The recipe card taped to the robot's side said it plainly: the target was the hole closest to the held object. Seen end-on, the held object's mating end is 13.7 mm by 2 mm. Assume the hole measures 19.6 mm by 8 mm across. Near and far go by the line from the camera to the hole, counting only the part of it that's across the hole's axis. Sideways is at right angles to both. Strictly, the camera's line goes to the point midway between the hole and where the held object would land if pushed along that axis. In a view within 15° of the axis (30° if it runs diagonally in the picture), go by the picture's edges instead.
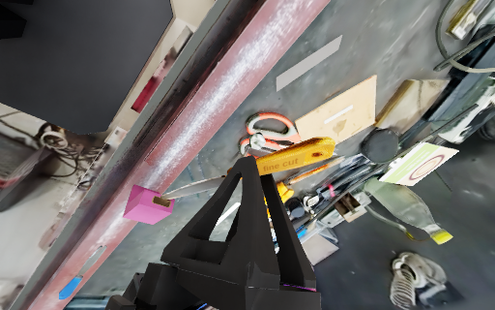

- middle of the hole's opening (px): [161, 201]
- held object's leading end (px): [162, 198]
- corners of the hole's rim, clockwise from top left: [154, 195], [170, 201], [168, 207], [152, 202]
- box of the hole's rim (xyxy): [152, 195, 170, 207]
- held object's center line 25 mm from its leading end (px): [174, 194]
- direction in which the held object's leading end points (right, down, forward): [-0.79, 0.29, 0.54]
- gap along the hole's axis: 2.6 mm
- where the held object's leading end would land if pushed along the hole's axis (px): [161, 198]
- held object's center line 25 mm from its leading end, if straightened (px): [173, 190]
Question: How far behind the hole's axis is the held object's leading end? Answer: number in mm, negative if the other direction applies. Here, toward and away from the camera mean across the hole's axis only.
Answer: 1.6
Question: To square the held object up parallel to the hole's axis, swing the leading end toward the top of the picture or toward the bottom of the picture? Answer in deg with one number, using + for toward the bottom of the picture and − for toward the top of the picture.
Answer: 11.0
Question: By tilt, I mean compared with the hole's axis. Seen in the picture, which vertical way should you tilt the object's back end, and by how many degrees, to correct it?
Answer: Up, 11.0°
